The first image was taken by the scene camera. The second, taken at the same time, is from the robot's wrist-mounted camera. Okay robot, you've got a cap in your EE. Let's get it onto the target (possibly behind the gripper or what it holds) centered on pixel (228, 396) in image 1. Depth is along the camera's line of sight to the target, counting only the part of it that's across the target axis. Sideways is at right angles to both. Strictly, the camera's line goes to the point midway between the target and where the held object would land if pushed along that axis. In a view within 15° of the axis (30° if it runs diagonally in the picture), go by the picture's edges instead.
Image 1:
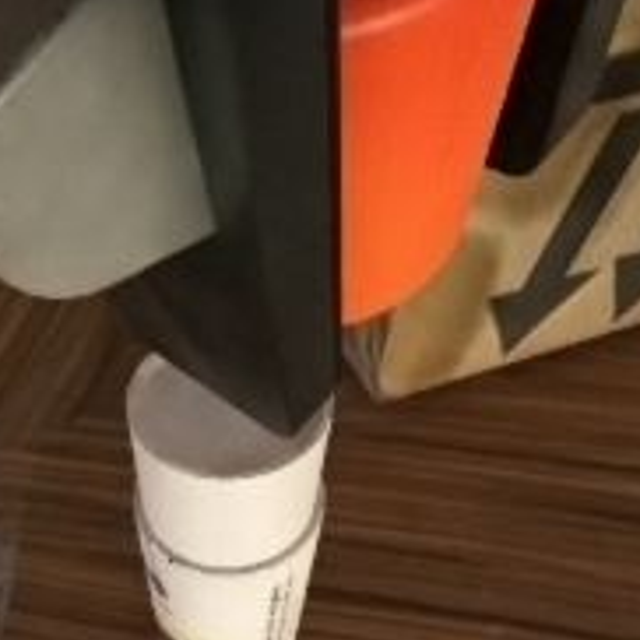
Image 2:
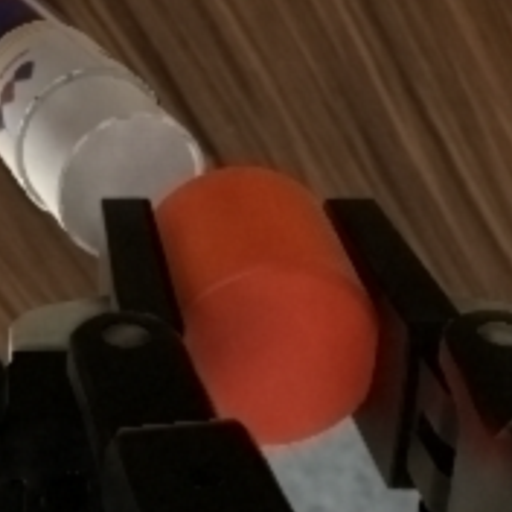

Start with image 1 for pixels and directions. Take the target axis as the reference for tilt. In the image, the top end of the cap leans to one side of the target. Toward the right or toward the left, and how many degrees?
Toward the left, 4°

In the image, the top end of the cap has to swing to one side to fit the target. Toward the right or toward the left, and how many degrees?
Toward the right, 4°

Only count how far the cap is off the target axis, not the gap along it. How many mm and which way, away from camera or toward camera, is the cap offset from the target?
4.2 mm away from the camera.

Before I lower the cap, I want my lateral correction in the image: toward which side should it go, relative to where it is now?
The left.

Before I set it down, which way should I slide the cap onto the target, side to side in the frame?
Left

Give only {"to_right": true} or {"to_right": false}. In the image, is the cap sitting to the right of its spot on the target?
{"to_right": true}

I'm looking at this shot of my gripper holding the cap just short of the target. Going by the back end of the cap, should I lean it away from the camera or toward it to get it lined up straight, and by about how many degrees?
Away from the camera, 13°

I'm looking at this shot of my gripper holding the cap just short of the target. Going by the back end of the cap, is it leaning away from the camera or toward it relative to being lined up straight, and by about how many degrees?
Toward the camera, 13°
